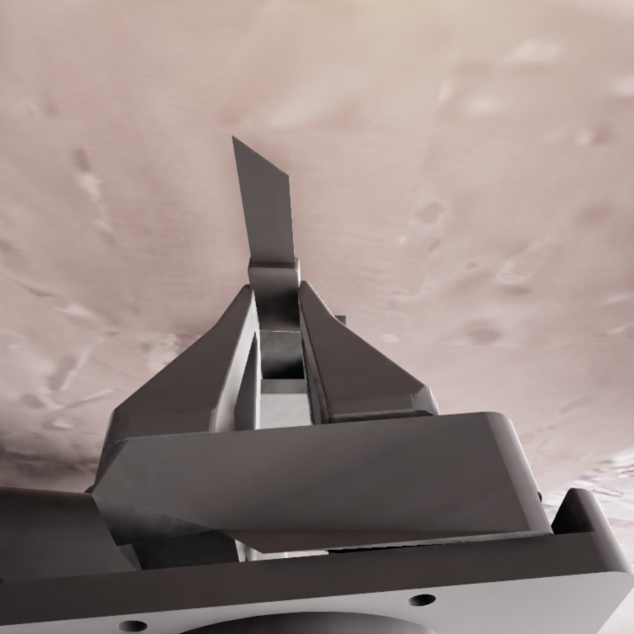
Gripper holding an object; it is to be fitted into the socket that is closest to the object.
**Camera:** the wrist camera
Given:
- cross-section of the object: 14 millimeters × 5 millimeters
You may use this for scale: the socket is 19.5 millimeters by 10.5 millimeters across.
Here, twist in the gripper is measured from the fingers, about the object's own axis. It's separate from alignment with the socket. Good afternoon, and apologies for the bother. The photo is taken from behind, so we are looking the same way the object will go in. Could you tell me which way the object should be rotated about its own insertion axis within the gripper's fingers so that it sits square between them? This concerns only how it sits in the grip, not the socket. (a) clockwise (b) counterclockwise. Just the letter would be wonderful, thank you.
b

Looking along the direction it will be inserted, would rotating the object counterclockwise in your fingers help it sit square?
Yes

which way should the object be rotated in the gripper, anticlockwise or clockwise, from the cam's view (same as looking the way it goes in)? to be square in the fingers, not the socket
anticlockwise

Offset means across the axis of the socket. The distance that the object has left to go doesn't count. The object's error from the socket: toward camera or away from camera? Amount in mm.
Away from camera, 3.2 mm.

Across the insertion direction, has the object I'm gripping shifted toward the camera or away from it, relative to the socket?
It has shifted away from the camera.

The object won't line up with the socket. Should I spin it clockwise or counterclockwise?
Spin it 2° counterclockwise.
